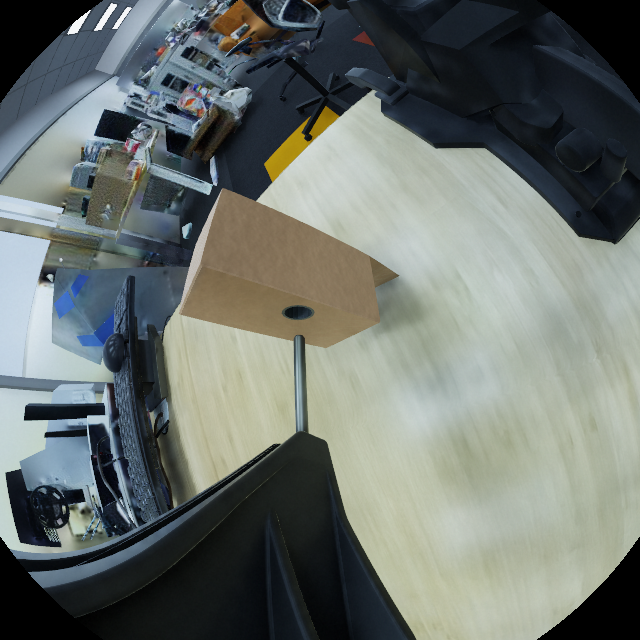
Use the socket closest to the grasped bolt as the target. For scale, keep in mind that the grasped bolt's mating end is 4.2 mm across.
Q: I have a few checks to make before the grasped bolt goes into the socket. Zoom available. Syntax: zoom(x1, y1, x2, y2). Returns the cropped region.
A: zoom(230, 290, 370, 430)
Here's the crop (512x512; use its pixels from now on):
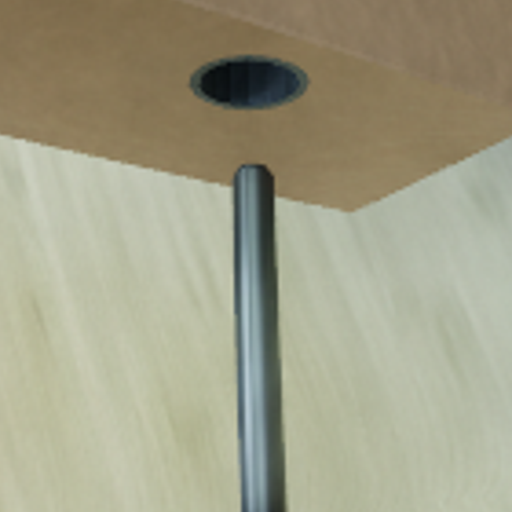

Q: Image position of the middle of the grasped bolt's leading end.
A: [252, 169]

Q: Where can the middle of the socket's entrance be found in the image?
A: [249, 84]

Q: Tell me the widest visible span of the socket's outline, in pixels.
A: 99 px

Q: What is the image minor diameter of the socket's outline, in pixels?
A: 45 px

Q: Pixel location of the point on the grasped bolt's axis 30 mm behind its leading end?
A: [262, 469]

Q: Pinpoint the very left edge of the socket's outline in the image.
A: [198, 84]

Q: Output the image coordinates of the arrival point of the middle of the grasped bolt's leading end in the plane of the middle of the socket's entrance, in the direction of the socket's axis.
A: [252, 98]

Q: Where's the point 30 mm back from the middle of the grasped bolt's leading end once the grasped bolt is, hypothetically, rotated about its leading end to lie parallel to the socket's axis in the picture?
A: [259, 470]

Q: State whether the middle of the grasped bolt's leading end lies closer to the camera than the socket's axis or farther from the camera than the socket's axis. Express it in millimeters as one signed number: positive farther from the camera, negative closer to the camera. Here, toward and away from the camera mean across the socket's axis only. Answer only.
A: 3.2

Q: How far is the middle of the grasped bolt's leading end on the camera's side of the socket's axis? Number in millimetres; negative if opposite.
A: -3.2
